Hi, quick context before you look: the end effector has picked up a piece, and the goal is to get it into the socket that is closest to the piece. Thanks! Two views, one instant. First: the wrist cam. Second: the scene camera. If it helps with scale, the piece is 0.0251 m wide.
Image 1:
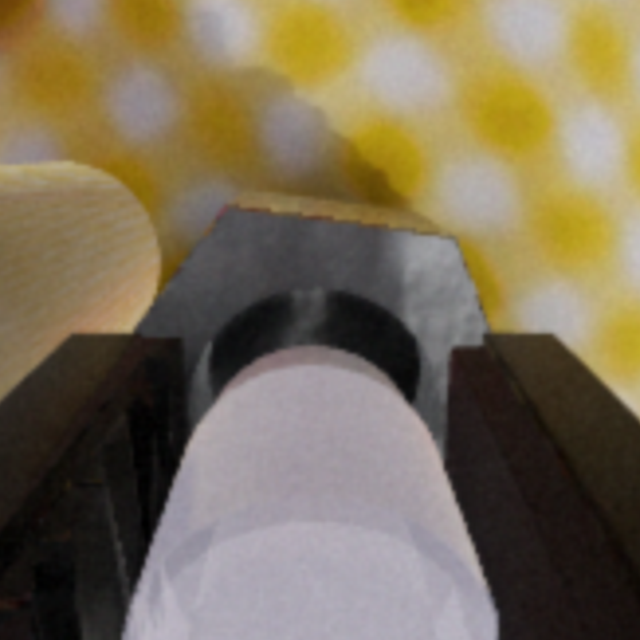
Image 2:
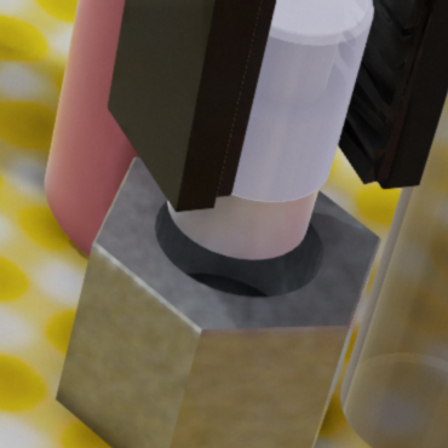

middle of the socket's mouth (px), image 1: (314, 413)
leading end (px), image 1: (311, 450)
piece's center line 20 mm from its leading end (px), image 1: (311, 523)
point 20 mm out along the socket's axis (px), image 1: (314, 478)
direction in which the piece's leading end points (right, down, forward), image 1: [-0.01, -0.24, 0.97]
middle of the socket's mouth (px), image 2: (239, 239)
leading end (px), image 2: (237, 212)
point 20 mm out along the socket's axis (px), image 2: (265, 143)
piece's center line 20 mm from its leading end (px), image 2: (263, 116)
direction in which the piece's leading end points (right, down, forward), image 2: [-0.20, 0.73, 0.66]
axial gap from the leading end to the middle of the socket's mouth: 3.0 mm
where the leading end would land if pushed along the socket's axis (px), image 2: (233, 226)
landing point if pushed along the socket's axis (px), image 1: (311, 441)
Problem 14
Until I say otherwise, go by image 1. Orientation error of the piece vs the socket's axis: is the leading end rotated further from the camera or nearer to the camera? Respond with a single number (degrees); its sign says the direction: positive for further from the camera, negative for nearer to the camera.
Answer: 0
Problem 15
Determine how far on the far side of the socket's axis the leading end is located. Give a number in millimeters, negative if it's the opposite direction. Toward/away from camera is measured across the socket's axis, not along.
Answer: 3.3
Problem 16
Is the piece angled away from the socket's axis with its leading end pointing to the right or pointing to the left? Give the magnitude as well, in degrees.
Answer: 0°
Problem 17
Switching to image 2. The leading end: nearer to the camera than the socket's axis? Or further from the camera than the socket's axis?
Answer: further
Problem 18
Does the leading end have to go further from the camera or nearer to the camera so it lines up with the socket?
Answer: nearer
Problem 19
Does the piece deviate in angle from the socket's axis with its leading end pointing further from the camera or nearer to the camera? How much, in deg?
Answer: further, 1°
